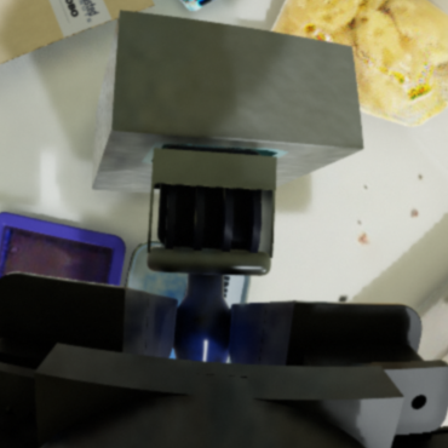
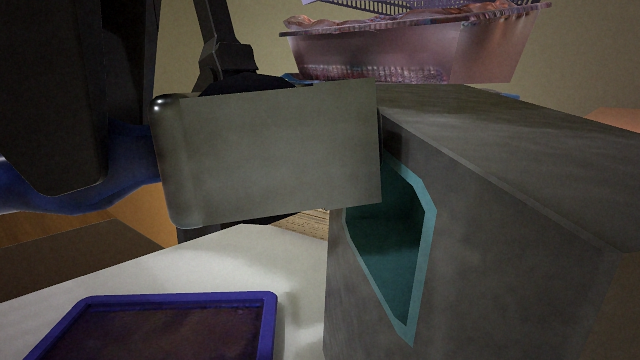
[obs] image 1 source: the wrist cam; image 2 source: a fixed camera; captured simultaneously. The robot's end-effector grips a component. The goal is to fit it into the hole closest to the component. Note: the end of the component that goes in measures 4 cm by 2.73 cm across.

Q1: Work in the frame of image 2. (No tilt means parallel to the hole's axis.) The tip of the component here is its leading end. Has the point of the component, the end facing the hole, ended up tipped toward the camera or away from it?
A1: Toward the camera
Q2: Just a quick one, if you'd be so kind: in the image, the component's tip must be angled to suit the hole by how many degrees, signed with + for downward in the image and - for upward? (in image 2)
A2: +4°
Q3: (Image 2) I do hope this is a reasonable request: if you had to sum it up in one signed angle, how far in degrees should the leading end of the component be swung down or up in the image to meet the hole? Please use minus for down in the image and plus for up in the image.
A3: -4°
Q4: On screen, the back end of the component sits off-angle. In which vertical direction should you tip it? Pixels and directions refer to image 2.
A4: Up
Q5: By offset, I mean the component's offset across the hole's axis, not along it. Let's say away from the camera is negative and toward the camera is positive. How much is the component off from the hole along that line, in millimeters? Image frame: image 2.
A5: +2.0 mm
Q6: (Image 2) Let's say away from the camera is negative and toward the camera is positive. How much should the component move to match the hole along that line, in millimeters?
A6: -2.0 mm
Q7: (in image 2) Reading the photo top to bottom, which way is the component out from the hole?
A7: Toward the top
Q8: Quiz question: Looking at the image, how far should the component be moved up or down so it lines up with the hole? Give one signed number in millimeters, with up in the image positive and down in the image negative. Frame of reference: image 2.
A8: -21.2 mm
